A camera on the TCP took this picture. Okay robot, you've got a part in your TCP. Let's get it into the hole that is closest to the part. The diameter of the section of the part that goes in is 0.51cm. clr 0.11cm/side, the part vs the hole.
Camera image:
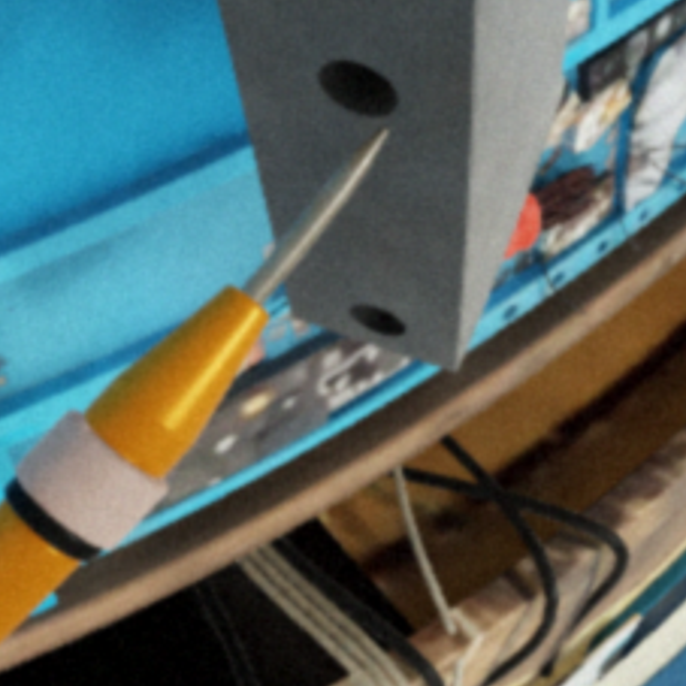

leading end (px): [384, 128]
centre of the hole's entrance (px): [357, 89]
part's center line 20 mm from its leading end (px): [234, 318]
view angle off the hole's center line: 57 degrees
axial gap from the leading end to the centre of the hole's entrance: 2 mm
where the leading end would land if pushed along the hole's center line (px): [392, 112]
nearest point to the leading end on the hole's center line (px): [349, 105]

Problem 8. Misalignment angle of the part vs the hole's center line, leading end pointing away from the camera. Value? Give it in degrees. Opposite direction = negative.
-17

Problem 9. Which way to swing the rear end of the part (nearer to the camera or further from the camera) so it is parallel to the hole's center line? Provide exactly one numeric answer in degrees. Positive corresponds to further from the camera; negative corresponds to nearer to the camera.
-17

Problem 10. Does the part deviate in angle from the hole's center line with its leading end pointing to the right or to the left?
right

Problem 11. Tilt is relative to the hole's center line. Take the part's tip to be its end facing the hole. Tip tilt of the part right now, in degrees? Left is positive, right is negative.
-11°

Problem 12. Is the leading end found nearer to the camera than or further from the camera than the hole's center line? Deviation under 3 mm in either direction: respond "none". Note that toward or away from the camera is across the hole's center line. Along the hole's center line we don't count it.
none
